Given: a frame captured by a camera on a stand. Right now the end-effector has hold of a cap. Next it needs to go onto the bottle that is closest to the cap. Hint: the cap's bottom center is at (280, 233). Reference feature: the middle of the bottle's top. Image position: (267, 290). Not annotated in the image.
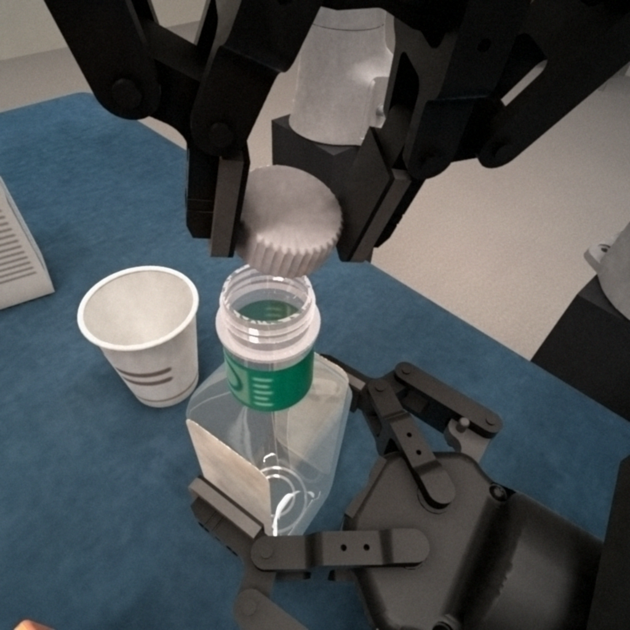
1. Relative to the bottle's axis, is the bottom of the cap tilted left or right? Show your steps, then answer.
Bottom at (280, 233)
10 mm back along its center line: (287, 213)
If it were straight, that would be at (279, 207)
The difference has a component of 7.1 px right
At about 3.14 px/mm, that's 7.1 / 3.14 = 2.3 mm
Its top leans asin(2.3 / 10) = 13° that way, so its bottom points left
Answer: left
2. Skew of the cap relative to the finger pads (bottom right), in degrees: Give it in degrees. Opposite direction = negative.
0
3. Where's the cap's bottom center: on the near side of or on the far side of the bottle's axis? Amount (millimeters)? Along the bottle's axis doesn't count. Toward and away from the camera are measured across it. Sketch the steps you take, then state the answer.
Bottom at (280, 233), bottle at (267, 290)
Gap along the axis ≈ 13.1 mm
Pushed straight on, it lands at (280, 262)
Its miss has a component of 27.6 px to the far side
Scale that way ≈ 1.96 px/mm
Offset = 27.6 / 1.96 = 14.1 mm
Answer: far side, 14.1 mm
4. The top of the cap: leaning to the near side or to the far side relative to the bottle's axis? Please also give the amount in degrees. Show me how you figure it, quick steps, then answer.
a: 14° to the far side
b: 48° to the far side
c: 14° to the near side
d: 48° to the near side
Bottom at (280, 233)
10 mm back along its center line: (287, 213)
If it were straight, that would be at (279, 207)
The difference has a component of 4.3 px to the near side
At about 1.82 px/mm, that's 4.3 / 1.82 = 2.4 mm
Its top leans asin(2.4 / 10) = 14° that way, so its bottom points to the far side
Answer: c
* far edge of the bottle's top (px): (267, 260)
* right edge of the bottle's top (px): (312, 289)
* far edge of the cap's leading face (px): (281, 192)
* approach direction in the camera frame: [-0.05, 0.67, 0.74]
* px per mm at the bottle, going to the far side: 2.1
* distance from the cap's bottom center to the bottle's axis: 14.8 mm
